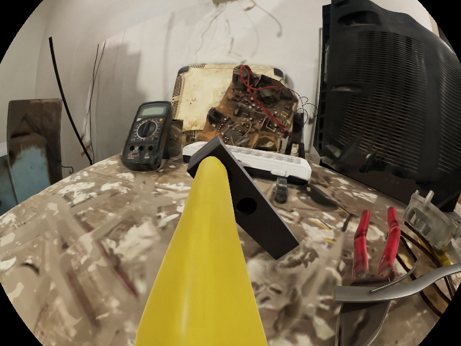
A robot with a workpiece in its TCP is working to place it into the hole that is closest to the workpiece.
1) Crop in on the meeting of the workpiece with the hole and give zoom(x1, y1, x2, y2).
zoom(150, 110, 290, 250)
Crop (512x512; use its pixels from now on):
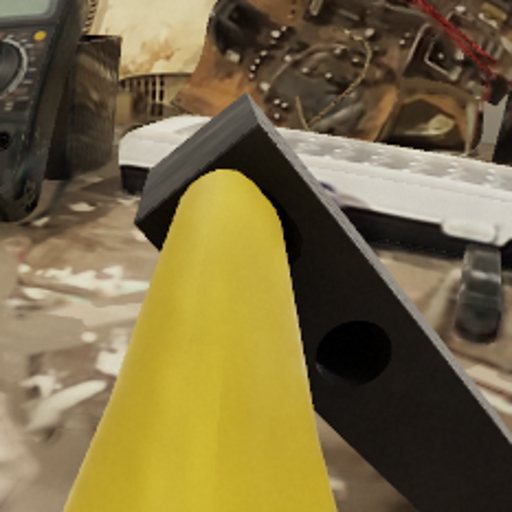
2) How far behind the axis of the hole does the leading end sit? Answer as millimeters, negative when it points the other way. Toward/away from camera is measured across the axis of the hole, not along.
-5
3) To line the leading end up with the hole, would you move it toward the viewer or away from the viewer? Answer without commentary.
Away
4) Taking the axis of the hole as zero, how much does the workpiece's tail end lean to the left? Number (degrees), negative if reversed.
4.1
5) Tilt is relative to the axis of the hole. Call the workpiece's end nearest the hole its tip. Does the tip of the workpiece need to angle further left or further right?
Further left
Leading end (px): (230, 214)
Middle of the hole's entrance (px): (249, 236)
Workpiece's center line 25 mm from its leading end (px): (224, 293)
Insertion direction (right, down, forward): [-0.13, -0.36, 0.92]
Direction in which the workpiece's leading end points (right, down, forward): [-0.06, -0.38, 0.92]
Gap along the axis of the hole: 3 mm
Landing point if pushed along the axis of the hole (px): (230, 208)
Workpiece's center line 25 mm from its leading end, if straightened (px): (239, 289)
